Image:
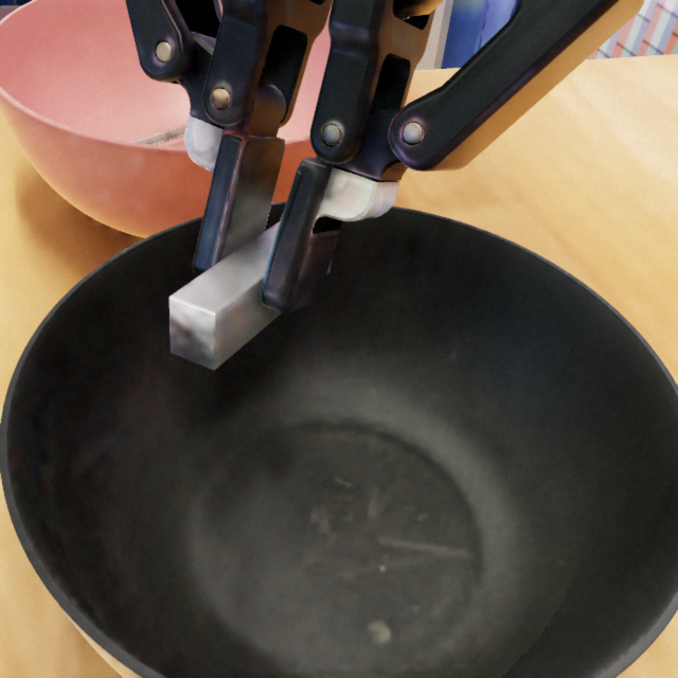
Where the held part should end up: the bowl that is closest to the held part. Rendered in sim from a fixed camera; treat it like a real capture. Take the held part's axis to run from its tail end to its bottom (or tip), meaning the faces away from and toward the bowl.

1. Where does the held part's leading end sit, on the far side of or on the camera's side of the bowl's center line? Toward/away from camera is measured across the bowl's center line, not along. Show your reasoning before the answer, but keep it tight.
Bottom at (257, 309), bowl at (361, 388)
Gap along the axis ≈ 3.9 mm
Pushed straight in, it lands at (256, 320)
Its miss has a component of 58.6 px away from the camera
Scale that way ≈ 2.66 px/mm
Offset = 58.6 / 2.66 = 22.0 mm
Answer: far side

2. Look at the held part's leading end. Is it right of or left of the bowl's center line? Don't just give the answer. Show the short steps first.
Bottom at (257, 309), bowl at (361, 388)
Gap along the axis ≈ 3.9 mm
Pushed straight in, it lands at (256, 320)
Its miss has a component of 110.3 px left
Scale that way ≈ 3.84 px/mm
Offset = 110.3 / 3.84 = 28.7 mm
Answer: left

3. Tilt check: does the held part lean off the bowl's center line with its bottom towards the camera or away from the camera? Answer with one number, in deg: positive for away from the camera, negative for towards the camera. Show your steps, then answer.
Bottom at (257, 309)
10 mm back along its center line: (258, 277)
If it were straight, that would be at (258, 280)
The difference has a component of 3.3 px away from the camera
At about 2.44 px/mm, that's 3.3 / 2.44 = 1.4 mm
Its tail end leans asin(1.4 / 10) = 8° that way, so its bottom points towards the camera
Answer: -8

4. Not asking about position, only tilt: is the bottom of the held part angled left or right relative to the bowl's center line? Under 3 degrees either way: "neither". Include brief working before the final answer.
Bottom at (257, 309)
10 mm back along its center line: (258, 277)
If it were straight, that would be at (258, 280)
The difference has a component of 0.1 px right
At about 3.88 px/mm, that's 0.1 / 3.88 = 0.0 mm
Its tail end leans asin(0.0 / 10) = 0° that way
Answer: neither
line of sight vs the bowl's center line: 44 degrees
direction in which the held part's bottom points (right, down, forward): [-0.10, 0.81, 0.57]
